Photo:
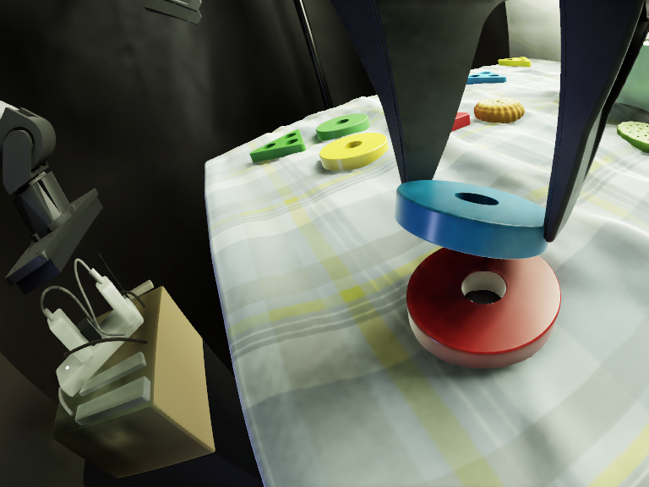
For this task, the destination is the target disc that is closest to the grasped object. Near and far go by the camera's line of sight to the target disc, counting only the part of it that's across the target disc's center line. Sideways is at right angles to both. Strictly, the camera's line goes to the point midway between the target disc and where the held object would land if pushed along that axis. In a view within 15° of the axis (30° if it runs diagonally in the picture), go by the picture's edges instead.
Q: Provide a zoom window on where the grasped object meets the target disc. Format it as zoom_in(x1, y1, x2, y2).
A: zoom_in(299, 110, 649, 460)
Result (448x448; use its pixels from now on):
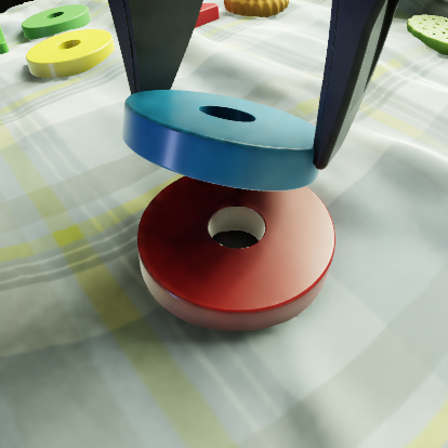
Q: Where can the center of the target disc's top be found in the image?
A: (237, 225)
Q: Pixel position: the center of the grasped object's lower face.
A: (220, 148)
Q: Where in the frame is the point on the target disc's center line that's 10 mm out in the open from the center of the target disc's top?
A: (238, 190)
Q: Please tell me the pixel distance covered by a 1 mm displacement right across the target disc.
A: 4.5
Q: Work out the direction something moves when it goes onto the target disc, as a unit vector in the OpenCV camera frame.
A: [0.28, 0.79, 0.54]
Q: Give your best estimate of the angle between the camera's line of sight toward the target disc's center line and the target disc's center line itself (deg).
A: 45
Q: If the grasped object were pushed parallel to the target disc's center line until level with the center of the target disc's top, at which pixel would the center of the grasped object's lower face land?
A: (221, 192)
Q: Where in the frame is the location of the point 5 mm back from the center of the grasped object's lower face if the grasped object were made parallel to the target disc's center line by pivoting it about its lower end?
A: (219, 129)
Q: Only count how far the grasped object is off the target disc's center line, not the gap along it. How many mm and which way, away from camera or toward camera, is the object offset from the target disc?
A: 11.2 mm away from the camera.
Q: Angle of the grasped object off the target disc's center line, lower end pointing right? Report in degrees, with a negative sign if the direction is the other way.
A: -12
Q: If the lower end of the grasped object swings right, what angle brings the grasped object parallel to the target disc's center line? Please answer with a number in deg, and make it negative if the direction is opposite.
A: 12
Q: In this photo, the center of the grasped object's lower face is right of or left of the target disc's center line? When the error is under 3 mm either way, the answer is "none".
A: Left
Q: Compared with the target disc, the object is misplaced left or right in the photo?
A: Left
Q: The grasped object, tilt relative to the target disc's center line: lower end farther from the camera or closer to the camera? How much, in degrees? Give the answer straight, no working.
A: 18 deg closer
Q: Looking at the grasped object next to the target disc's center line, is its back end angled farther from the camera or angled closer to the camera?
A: Farther
